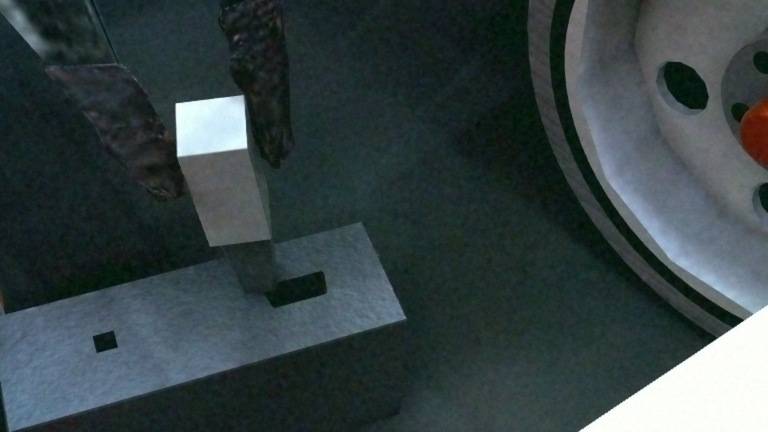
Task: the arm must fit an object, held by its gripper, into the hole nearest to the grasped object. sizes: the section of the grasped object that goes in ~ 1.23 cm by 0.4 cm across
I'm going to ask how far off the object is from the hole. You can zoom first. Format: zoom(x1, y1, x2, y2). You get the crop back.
zoom(190, 120, 420, 350)
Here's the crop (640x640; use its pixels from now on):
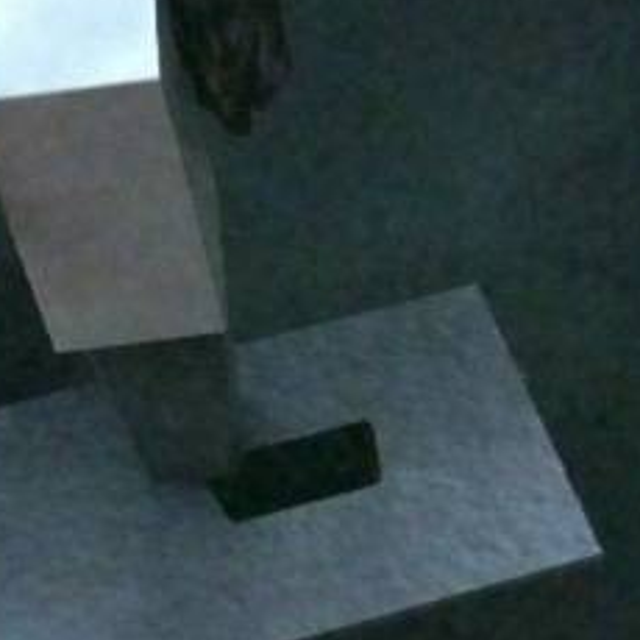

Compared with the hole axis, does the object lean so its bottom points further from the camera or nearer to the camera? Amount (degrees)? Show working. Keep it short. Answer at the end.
If it were straight, the object would be seen about 37° from end-on
It's seen about 28° from end-on
Its back end leans 37 - 28 = 9° nearer to the camera, so its bottom points further from the camera
So: further, 9 degrees

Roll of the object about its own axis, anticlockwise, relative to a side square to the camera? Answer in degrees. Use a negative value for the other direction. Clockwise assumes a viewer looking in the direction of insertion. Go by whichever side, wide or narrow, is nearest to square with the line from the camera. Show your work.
Across its bottom, its midline runs from (144, 470) to (248, 457)
Square to the camera, that would run from (146, 479) to (246, 448)
So it's rolled about 11° clockwise
So: -11

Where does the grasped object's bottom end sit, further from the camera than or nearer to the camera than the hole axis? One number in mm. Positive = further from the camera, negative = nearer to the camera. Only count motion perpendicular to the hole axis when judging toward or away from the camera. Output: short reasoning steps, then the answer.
Bottom at (196, 464), hole at (296, 472)
Gap along the axis ≈ 2.1 mm
Pushed straight in, it lands at (197, 479)
Its miss has a component of 0.1 px nearer to the camera
Scale that way ≈ 9.65 px/mm
Offset = 0.1 / 9.65 = 0.0 mm
So: 0.0

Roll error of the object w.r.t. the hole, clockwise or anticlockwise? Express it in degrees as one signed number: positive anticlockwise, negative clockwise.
-13

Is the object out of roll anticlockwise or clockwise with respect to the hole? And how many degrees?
clockwise, 13 degrees

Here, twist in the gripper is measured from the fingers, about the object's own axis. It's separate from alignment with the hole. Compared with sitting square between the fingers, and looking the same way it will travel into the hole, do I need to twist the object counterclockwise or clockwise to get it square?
counterclockwise

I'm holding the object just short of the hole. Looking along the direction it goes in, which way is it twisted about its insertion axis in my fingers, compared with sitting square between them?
Clockwise

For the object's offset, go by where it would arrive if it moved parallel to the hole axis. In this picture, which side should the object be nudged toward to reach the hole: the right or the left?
It should be nudged toward the right.
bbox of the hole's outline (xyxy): [200, 420, 380, 521]
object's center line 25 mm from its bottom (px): (152, 319)
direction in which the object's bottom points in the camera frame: [0.04, 0.50, 0.87]
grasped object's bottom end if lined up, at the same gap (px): (295, 457)
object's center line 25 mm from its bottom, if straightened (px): (180, 270)
